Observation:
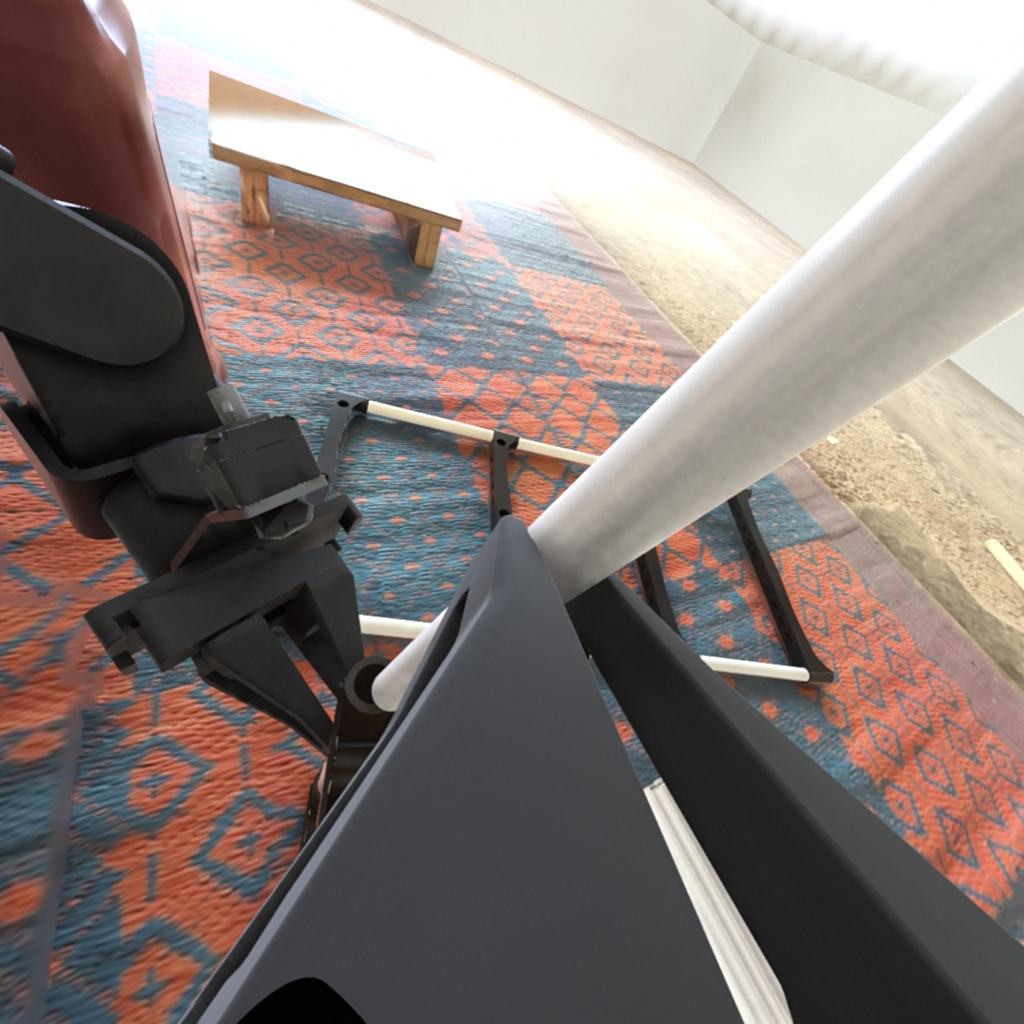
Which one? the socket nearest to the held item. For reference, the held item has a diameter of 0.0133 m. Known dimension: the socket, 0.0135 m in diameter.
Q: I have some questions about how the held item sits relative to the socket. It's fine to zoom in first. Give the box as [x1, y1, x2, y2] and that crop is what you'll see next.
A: [320, 620, 460, 760]
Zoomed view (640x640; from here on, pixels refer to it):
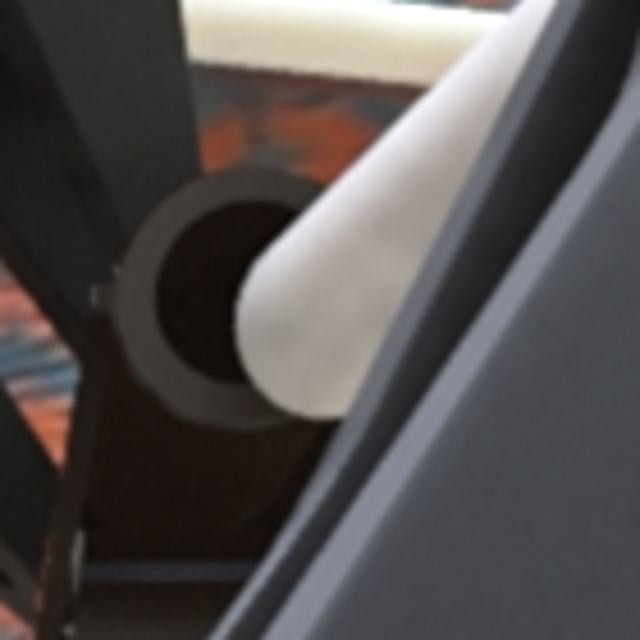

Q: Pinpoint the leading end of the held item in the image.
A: (330, 318)

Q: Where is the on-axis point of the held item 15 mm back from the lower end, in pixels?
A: (386, 274)

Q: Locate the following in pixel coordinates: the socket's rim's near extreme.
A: (204, 378)

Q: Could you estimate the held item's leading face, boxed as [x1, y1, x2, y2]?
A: [236, 224, 420, 417]

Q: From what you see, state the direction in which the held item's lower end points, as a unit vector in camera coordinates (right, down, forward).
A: [-0.45, 0.49, 0.75]

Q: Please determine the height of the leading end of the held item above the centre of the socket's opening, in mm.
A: 2.9 mm

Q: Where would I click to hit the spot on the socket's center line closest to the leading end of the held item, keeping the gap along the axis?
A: (256, 276)

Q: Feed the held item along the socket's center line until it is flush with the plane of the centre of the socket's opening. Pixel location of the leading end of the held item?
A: (323, 331)

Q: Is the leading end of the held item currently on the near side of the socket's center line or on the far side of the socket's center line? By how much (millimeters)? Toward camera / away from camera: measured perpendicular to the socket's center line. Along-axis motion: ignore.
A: near side, 0.6 mm

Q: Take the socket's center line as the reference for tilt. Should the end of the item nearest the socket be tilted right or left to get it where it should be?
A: right

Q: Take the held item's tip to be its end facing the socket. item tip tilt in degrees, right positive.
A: -7

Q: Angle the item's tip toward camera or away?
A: toward

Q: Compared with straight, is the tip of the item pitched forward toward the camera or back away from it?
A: The tip is pitched back away from the camera.
